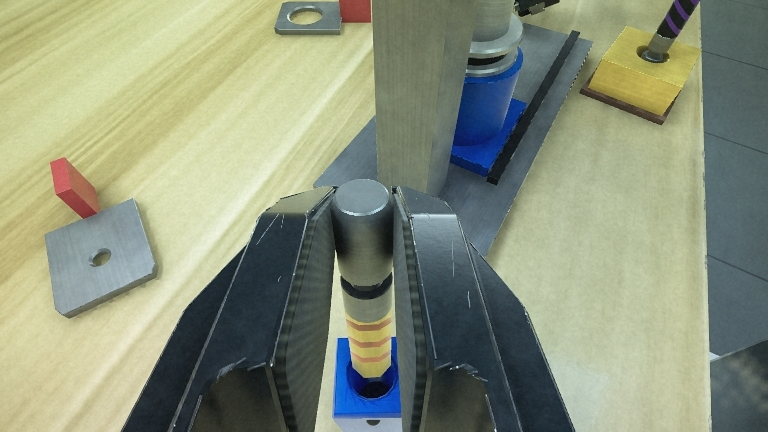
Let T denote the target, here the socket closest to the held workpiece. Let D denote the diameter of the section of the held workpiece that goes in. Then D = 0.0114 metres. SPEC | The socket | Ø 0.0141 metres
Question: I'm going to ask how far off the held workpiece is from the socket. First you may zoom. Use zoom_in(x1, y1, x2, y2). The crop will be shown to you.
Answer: zoom_in(260, 242, 450, 432)
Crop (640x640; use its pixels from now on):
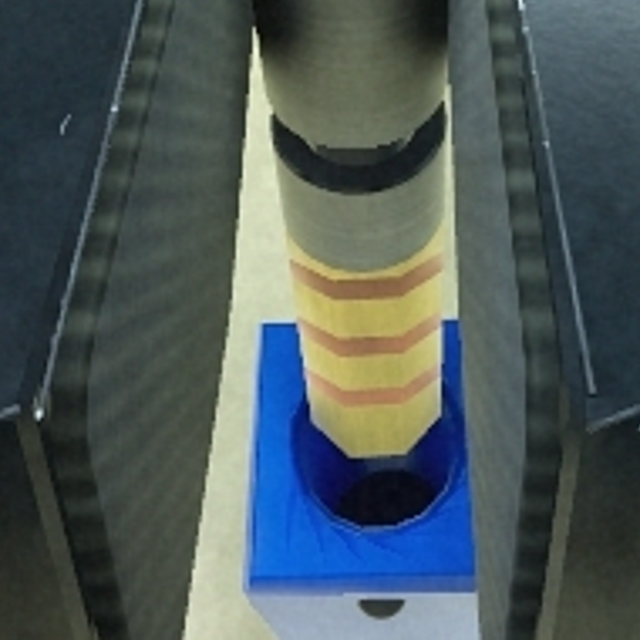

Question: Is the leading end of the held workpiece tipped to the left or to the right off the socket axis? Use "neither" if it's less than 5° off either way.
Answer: neither

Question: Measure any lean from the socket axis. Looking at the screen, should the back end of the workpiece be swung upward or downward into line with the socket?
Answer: downward

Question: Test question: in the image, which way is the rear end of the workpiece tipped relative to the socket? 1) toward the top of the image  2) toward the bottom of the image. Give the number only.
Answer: 1

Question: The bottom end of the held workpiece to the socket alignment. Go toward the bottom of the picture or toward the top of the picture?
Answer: down

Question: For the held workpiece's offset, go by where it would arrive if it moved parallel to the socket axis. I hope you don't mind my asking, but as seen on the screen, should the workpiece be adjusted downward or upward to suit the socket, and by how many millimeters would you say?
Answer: Downward, 3.1 mm

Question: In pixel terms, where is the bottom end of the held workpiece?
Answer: x=375, y=394

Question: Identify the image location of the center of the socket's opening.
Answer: x=378, y=441

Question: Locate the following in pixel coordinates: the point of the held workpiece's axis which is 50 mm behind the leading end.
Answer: x=353, y=33

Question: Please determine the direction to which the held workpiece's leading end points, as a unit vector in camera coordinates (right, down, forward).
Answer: [0.01, 0.71, 0.70]

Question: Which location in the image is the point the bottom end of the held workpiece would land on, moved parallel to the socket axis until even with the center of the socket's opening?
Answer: x=377, y=406
